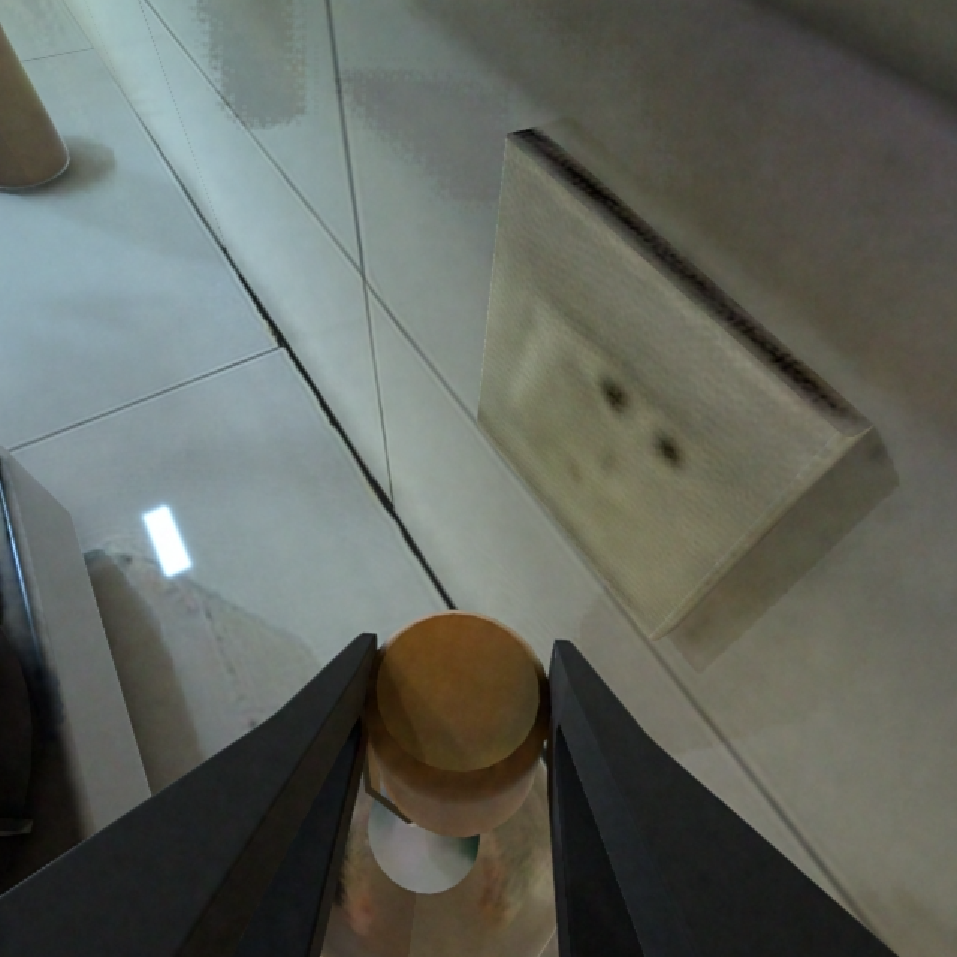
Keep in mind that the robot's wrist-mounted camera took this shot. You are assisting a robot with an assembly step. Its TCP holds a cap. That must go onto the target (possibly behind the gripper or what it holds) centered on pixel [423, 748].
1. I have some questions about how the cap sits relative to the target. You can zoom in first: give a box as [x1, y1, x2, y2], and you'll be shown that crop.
[330, 630, 640, 940]
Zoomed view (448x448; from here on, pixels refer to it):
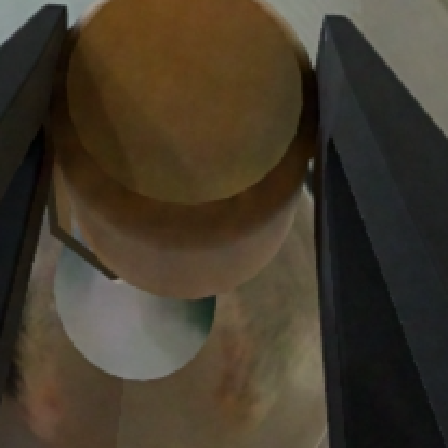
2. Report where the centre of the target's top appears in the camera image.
(133, 171)
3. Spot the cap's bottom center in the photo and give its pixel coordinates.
(184, 168)
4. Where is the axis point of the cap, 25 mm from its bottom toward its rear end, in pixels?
(196, 93)
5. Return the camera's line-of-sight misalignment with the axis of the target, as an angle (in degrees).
7°
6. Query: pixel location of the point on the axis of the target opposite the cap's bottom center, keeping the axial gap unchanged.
(133, 167)
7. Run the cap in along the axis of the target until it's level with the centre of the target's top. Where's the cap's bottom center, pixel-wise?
(183, 172)
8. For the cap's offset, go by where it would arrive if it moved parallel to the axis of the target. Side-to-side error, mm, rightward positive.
7 mm
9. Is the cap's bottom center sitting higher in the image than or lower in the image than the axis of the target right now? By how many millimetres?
0 mm
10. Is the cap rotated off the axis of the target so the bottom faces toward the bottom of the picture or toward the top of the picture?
Down
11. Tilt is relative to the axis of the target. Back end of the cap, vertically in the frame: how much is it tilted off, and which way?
13°, up
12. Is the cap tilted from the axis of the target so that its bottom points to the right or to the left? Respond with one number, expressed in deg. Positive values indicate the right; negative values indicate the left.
-2
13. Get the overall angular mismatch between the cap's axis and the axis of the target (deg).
13°
